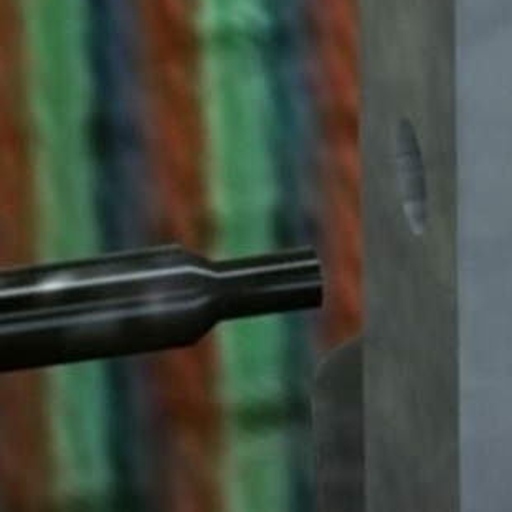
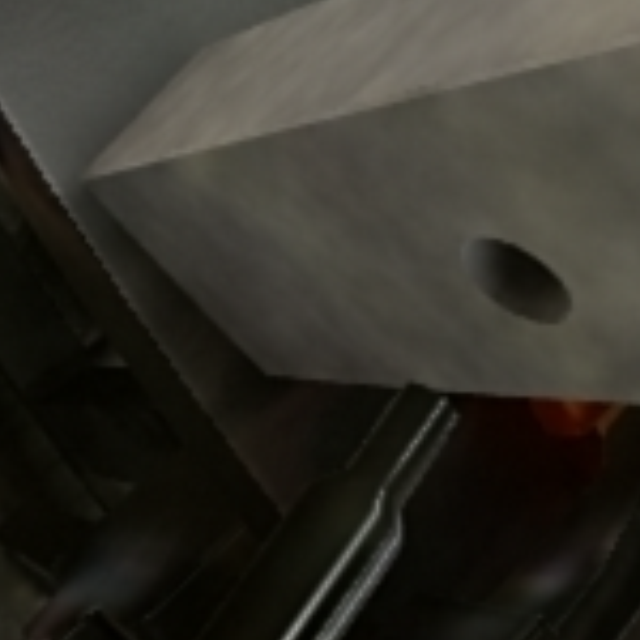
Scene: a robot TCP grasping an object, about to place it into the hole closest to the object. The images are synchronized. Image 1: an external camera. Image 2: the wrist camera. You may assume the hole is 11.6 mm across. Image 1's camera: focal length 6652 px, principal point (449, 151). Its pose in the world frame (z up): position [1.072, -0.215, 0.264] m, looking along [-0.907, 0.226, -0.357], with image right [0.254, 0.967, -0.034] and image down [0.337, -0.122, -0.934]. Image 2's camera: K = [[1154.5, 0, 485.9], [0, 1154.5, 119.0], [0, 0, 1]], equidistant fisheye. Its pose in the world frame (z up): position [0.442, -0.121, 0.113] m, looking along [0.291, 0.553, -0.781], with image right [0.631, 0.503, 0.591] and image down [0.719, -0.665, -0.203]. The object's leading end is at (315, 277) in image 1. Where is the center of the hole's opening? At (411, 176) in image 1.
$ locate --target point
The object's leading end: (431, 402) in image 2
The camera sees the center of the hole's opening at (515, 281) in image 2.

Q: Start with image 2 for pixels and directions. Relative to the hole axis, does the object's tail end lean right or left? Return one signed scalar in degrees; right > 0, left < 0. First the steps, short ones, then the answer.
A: Leading end at (431, 402)
20 mm back along its center line: (310, 578)
If it were straight, that would be at (309, 577)
The difference has a component of 1.0 px right
At about 11.64 px/mm, that's 1.0 / 11.64 = 0.1 mm
Its tail end leans asin(0.1 / 20) = 0° that way
So: 0
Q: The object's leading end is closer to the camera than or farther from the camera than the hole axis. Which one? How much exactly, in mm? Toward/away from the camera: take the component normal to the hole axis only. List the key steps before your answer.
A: Image 2: leading end at (431, 402), hole at (515, 281)
Image 1: leading end at (315, 277), hole at (411, 176)
Let g be the gap along the axis, d the offset away from image 2's camera, and s the offset to the right in image 2
s ≈ -0.3 mm
In image 2 it looks 13.6 mm out along the axis: 0.88 g + 0.47 d = 13.6
In image 1 it looks 8.5 mm across the axis (down is positive): 1.0 d - 0.1 s = 8.5
Solving: g = 10.9 mm, d = 8.5 mm
So: farther, 8.5 mm
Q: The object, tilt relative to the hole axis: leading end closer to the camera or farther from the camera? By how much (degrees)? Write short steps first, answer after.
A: Leading end at (431, 402)
20 mm back along its center line: (310, 578)
If it were straight, that would be at (309, 577)
The difference has a component of 0.3 px farther from the camera
At about 1.95 px/mm, that's 0.3 / 1.95 = 0.2 mm
Its tail end leans asin(0.2 / 20) = 1° that way, so its leading end points closer to the camera
So: closer, 1 degree
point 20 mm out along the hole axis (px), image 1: (211, 201)
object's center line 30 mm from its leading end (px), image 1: (12, 319)
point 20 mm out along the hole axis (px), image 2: (395, 458)
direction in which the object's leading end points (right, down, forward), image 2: [0.50, -0.67, 0.55]
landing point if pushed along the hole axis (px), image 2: (490, 314)
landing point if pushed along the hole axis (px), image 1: (423, 263)
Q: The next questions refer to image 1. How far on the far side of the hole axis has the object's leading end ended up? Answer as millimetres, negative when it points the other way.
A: -0.5
